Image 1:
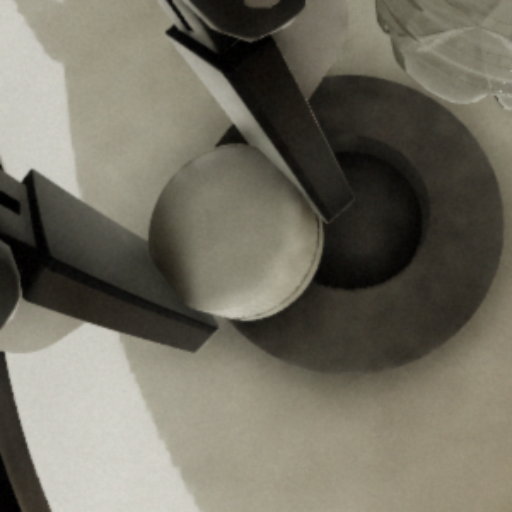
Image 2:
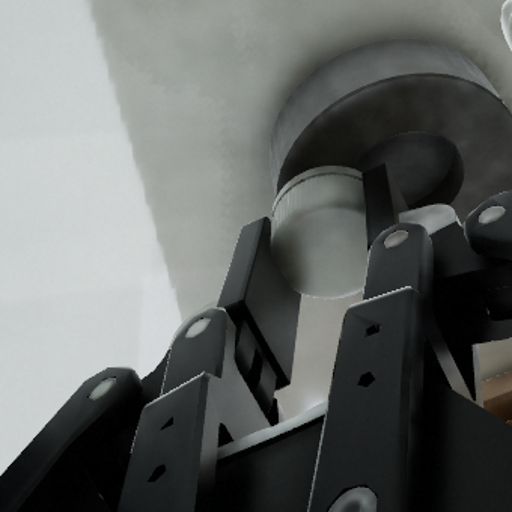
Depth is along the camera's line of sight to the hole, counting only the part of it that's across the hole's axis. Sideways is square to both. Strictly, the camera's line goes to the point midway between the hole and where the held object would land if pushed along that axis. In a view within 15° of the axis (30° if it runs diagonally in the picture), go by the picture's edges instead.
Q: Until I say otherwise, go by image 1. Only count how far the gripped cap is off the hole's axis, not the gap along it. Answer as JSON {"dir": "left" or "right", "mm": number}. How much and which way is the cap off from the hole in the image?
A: {"dir": "left", "mm": 21.9}
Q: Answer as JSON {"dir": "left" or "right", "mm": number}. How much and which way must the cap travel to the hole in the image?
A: {"dir": "right", "mm": 21.9}
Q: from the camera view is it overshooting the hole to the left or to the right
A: to the left
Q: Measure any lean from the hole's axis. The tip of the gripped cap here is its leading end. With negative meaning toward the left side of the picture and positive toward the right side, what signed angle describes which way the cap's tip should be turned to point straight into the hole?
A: -8°
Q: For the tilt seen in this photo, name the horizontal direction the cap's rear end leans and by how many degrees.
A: Left, 8°
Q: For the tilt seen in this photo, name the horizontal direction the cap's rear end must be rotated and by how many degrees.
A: Right, 8°
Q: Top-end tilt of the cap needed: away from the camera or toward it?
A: The top end needs tilting 7° toward the camera.
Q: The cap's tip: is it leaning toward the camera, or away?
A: toward
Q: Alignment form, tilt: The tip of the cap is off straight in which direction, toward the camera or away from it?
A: The tip is off straight by 7° toward the camera.
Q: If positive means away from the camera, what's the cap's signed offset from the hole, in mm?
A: -0.8 mm
